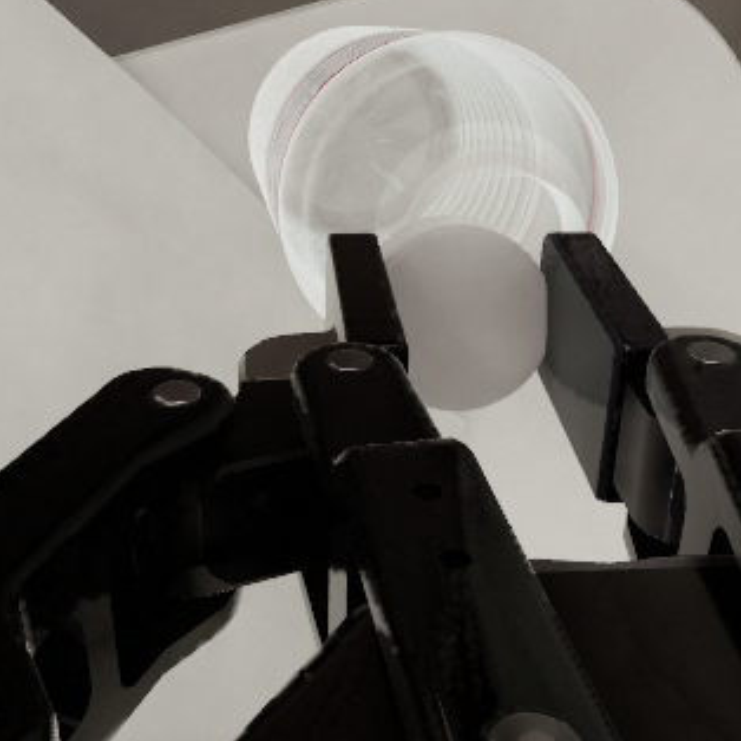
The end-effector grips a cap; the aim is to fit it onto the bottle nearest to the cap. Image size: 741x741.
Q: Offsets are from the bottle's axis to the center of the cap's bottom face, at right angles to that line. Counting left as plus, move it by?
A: -10.5 mm
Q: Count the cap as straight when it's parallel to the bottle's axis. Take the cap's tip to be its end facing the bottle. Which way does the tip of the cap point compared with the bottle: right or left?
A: Right
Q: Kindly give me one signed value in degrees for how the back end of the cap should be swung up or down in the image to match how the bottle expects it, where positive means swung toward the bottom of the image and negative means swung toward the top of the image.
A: +5°
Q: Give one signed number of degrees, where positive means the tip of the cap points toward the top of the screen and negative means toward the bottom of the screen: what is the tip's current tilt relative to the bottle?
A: -5
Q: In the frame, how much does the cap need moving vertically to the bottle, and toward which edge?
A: 7.3 mm, toward the top edge
